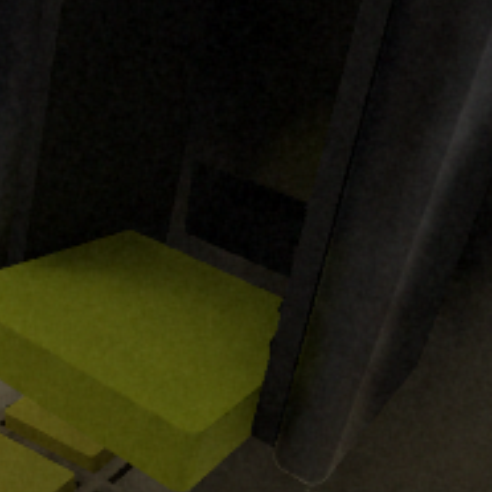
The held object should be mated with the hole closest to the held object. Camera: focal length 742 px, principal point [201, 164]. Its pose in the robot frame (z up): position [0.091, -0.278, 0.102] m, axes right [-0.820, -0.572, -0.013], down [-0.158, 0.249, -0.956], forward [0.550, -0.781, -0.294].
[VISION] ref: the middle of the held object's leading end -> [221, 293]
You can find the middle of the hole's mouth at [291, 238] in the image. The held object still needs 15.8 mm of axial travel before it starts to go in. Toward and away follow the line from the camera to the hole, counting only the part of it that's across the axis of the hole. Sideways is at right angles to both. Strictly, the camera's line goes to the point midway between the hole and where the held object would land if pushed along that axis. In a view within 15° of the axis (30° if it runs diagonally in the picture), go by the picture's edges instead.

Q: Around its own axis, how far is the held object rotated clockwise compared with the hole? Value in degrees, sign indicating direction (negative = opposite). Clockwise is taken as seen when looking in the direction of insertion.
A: 1

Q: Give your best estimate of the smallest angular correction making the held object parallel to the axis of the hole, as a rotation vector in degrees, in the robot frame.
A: [-8, 0, -3]

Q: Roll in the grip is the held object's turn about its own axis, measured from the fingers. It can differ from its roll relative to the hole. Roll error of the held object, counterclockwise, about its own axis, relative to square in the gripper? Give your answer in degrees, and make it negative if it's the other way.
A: 0

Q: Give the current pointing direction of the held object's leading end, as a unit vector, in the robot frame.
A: [0.05, -0.99, -0.15]

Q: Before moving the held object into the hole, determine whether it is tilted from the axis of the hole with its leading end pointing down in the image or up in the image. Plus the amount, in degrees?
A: down, 4°

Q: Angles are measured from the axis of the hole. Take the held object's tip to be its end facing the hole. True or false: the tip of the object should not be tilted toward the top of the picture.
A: False

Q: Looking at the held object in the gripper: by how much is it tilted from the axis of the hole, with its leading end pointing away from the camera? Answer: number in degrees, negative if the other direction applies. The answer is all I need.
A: 8

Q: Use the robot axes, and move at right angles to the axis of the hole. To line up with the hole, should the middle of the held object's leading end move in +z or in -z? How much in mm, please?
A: +z, 0.4 mm
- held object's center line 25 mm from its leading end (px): [50, 382]
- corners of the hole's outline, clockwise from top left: [193, 159], [425, 246], [403, 328], [184, 232]
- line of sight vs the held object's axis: 34°
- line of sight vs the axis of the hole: 35°
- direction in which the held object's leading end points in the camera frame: [0.53, -0.11, 0.84]
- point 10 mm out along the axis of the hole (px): [247, 268]
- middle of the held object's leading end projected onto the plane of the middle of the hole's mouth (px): [294, 242]
